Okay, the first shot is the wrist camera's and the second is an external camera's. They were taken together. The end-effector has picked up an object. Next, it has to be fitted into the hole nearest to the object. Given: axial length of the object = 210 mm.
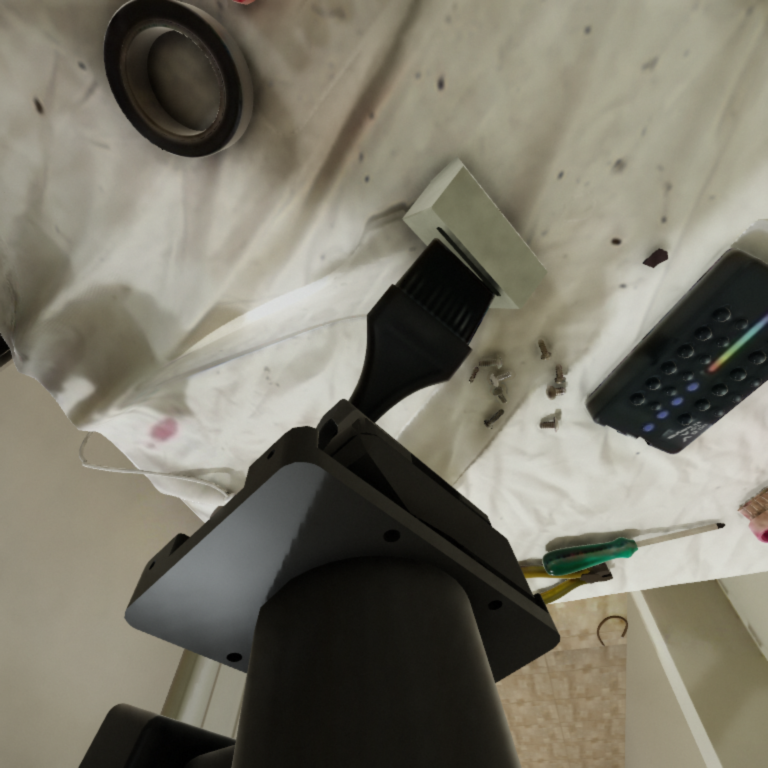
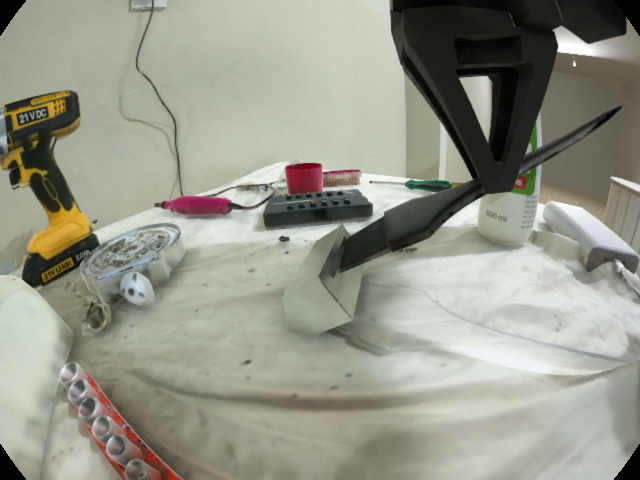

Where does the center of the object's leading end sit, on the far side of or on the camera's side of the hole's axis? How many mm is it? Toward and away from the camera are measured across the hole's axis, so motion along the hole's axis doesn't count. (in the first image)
far side, 0.2 mm
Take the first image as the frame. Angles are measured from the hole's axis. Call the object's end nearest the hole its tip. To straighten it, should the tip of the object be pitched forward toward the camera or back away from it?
The tip should be pitched back away from the camera.
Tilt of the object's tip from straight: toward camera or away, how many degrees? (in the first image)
Toward, 6°
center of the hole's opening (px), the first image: (469,263)
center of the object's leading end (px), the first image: (467,267)
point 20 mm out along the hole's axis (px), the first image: (444,297)
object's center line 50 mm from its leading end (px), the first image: (403,354)
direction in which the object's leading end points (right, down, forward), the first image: [0.59, -0.81, 0.00]
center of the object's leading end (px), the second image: (343,253)
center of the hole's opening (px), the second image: (340,255)
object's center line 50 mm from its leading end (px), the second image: (425,213)
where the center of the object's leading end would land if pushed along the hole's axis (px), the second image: (340,255)
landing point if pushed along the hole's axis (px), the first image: (470,263)
